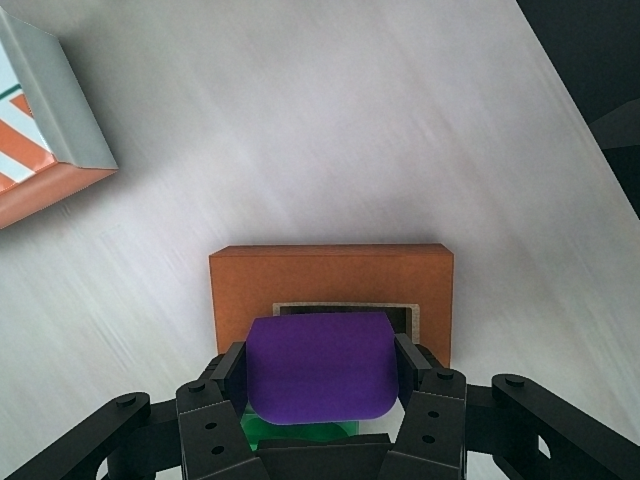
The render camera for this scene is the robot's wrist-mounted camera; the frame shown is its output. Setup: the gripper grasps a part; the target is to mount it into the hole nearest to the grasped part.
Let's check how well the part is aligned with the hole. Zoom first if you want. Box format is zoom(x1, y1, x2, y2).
zoom(140, 170, 440, 470)
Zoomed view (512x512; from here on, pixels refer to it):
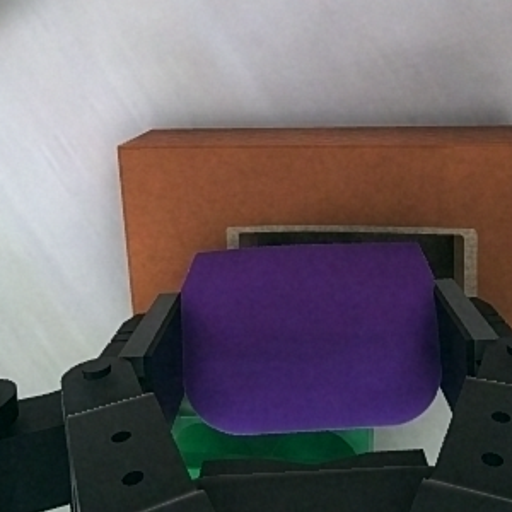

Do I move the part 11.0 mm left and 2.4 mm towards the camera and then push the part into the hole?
Not yet. That move goes the wrong way. Swing the part's tail end 9° left and 2° towards the camera, pivoting on its leading end. Shift the part 11.0 mm right and 2.4 mm towards the camera. Then push it straight in.

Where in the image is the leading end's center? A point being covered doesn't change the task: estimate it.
[309, 293]

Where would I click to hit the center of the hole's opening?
[349, 286]

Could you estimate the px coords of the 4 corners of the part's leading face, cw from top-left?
[194, 247], [419, 238], [417, 336], [203, 346]

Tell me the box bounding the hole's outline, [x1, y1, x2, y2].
[237, 230, 465, 343]

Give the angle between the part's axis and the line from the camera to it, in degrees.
31°

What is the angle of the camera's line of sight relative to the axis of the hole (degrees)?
27°

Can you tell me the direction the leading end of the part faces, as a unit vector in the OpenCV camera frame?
[-0.02, -0.24, 0.97]

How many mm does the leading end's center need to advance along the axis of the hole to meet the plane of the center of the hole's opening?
5.1 mm

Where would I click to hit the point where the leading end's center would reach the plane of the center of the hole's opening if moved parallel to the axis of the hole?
[311, 285]
